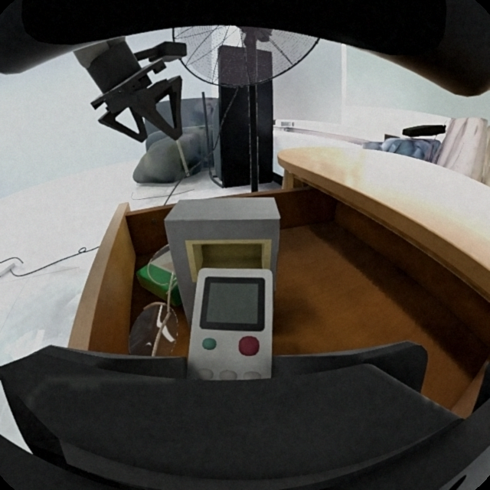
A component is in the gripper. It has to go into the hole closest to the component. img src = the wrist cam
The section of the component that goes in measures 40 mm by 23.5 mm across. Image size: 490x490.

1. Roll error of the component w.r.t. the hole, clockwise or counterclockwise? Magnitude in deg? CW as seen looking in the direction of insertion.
counterclockwise, 1°
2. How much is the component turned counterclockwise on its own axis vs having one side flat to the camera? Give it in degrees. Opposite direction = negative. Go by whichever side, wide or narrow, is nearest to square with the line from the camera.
6
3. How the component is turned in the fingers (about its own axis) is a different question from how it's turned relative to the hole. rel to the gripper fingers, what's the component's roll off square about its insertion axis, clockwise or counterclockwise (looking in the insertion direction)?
counterclockwise
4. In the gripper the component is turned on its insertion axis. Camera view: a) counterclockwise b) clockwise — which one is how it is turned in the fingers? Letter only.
a
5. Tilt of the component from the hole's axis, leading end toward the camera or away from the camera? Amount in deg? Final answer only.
toward, 27°
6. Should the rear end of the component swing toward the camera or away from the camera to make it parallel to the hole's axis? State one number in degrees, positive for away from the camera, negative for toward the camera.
-27
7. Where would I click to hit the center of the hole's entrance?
(229, 262)
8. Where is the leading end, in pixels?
(236, 277)
